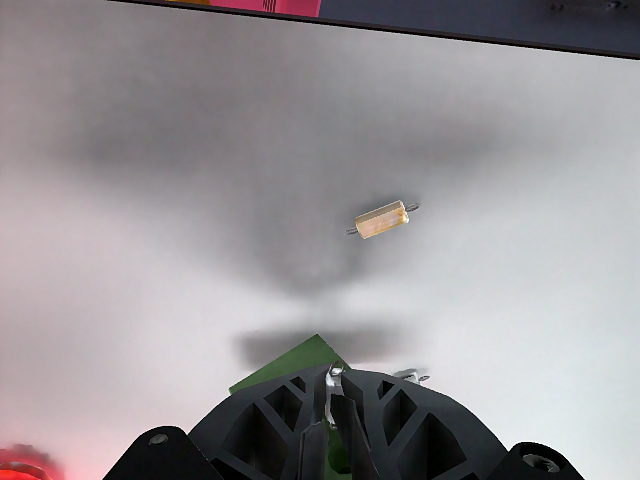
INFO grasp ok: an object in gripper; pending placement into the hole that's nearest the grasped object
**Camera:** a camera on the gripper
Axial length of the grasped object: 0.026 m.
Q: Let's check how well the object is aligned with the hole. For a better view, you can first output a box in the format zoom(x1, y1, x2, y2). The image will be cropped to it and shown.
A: zoom(250, 310, 420, 480)
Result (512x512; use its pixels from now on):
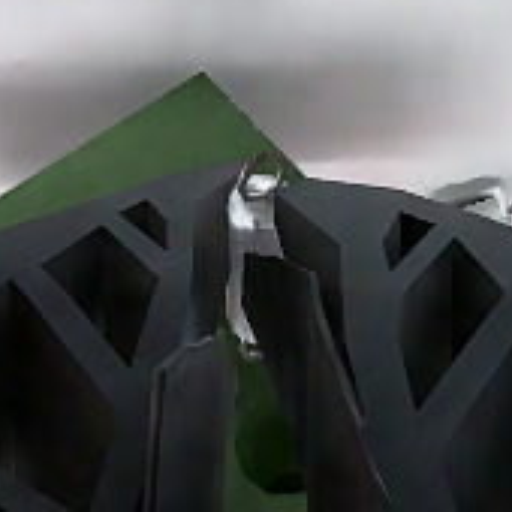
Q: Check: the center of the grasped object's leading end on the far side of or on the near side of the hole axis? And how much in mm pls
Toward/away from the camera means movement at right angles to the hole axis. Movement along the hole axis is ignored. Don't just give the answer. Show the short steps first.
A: Leading end at (263, 358), hole at (282, 443)
Gap along the axis ≈ 2.3 mm
Pushed straight in, it lands at (265, 370)
Its miss has a component of 75.0 px to the far side
Scale that way ≈ 9.79 px/mm
Offset = 75.0 / 9.79 = 7.7 mm
Final answer: Far side, 7.7 mm
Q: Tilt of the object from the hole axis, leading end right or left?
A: Left
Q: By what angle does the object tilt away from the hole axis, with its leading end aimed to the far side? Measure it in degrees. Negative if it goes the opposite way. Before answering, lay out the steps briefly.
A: If it were straight, the object would be seen about 30° from end-on
It's seen about 42° from end-on
Its rear end leans 42 - 30 = 12° to the far side, so its leading end points to the near side
Final answer: -12
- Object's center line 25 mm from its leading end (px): (263, 163)
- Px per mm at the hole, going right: 10.0
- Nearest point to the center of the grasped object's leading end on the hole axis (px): (280, 432)
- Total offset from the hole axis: 7.7 mm
